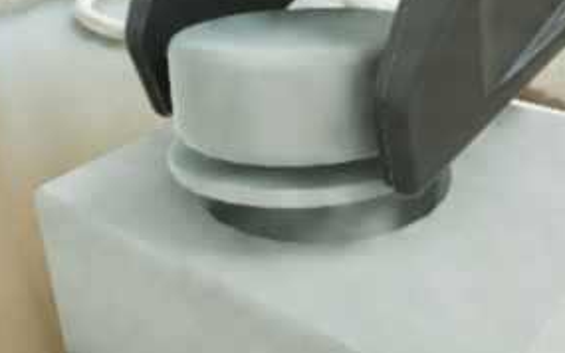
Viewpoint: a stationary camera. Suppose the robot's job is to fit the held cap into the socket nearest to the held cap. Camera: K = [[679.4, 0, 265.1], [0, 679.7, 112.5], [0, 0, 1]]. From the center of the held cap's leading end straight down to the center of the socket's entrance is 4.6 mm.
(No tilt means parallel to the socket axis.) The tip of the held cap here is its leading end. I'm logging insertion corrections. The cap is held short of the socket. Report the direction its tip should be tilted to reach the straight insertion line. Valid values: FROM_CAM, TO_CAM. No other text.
FROM_CAM
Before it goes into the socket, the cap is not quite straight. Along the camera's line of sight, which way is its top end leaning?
Away from the camera
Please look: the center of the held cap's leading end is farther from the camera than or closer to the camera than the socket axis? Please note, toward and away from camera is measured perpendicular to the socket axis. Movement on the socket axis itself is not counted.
Closer
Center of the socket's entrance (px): [321, 167]
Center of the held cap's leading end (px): [305, 150]
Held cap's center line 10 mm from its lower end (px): [302, 63]
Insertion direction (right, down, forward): [0.04, 0.91, 0.41]
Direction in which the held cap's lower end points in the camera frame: [0.05, 0.96, 0.29]
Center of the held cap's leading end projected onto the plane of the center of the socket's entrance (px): [306, 186]
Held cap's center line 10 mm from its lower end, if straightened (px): [304, 67]
